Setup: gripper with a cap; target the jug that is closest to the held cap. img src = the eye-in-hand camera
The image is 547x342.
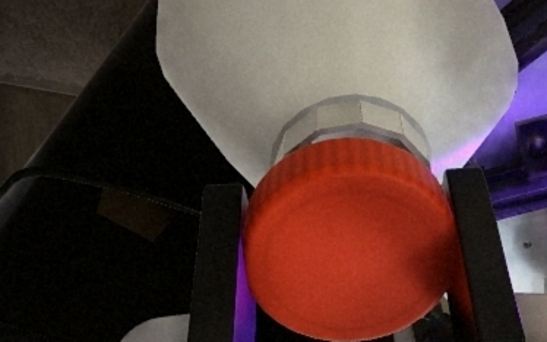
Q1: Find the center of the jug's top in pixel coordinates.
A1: x=354, y=193
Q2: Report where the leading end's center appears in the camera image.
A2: x=348, y=224
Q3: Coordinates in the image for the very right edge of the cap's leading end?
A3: x=448, y=217
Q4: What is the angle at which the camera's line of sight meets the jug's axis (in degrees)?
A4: 37
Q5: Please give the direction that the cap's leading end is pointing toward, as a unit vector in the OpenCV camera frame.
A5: [-0.08, -0.51, 0.86]
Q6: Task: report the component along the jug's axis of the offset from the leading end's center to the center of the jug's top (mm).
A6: 10.3
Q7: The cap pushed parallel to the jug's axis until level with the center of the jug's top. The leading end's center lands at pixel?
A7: x=346, y=193
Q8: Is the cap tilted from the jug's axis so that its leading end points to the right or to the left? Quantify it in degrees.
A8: 1° left
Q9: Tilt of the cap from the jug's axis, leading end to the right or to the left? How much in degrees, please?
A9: 1° left
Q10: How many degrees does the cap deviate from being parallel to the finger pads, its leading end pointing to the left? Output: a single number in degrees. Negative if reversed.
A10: 0
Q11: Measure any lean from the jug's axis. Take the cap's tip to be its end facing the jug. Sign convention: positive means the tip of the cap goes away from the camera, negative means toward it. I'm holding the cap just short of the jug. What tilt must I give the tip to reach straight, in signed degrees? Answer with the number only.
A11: -5
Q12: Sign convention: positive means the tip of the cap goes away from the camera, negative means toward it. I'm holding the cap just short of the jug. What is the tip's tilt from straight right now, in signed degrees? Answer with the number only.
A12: 5
